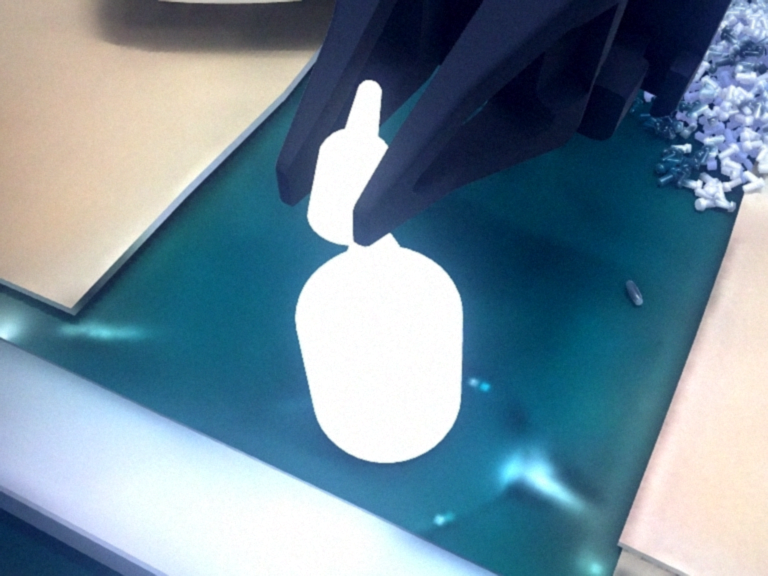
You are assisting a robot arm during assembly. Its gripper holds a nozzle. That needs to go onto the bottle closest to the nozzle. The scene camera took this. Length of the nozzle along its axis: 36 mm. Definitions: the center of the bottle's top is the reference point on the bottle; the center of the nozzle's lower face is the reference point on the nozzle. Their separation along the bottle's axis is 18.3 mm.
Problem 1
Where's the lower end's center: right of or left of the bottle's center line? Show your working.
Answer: Lower end at [344, 218], bottle at [373, 248]
Gap along the axis ≈ 18.3 mm
Pushed straight on, it lands at [350, 268]
Its miss has a component of 25.4 px left
Scale that way ≈ 4.04 px/mm
Offset = 25.4 / 4.04 = 6.3 mm
Answer: left
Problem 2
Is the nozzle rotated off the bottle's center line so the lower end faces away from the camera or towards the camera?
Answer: towards
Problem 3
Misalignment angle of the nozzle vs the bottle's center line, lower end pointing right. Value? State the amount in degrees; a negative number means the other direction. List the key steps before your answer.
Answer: Lower end at [344, 218]
30 mm back along its center line: [367, 113]
If it were straight, that would be at [333, 119]
The difference has a component of 35.4 px right
At about 4.9 px/mm, that's 35.4 / 4.9 = 7.2 mm
Its tail end leans asin(7.2 / 30) = 14° that way, so its lower end points left
Answer: -14
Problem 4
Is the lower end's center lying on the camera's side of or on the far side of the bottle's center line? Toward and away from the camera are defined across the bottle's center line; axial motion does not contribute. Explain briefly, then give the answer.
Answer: Lower end at [344, 218], bottle at [373, 248]
Gap along the axis ≈ 18.3 mm
Pushed straight on, it lands at [350, 268]
Its miss has a component of 17.9 px towards the camera
Scale that way ≈ 3.11 px/mm
Offset = 17.9 / 3.11 = 5.8 mm
Answer: camera's side
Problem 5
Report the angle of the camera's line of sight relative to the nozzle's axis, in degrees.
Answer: 48
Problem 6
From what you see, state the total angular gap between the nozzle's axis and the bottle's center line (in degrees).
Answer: 14
